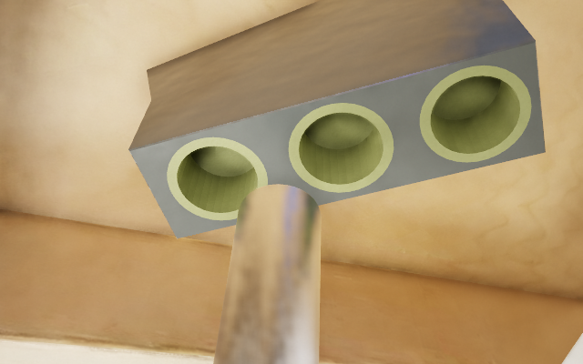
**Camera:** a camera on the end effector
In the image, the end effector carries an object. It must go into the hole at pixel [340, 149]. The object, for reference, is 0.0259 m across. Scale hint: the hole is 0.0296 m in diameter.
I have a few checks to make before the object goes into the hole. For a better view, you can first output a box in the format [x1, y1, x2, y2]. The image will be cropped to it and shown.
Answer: [230, 20, 560, 350]
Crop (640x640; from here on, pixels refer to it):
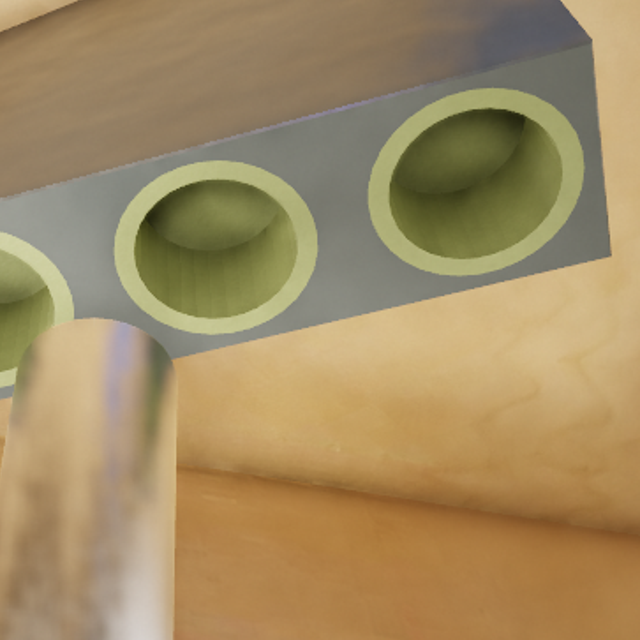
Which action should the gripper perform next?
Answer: Swing the object's tail end 6° closer to the camera, pivoting on its leading end. Move the object 20.4 mm right and 3.8 mm closer to the camera. Then guide it straight in.
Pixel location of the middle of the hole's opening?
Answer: [215, 251]
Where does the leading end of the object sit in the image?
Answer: [97, 372]
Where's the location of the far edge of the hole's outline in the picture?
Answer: [213, 318]
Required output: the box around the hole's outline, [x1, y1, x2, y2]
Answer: [134, 179, 297, 318]
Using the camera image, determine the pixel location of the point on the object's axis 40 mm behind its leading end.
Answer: [80, 575]
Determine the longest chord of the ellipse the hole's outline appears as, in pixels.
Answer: 164 px
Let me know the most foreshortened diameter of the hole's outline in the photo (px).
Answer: 138 px
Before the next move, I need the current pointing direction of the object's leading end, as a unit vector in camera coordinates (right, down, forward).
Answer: [0.05, -0.66, 0.75]
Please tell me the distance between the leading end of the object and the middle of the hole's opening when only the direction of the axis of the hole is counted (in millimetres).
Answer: 30.7 mm
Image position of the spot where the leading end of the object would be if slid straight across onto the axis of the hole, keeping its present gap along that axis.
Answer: [223, 352]
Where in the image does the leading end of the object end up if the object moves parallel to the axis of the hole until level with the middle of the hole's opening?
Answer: [104, 270]
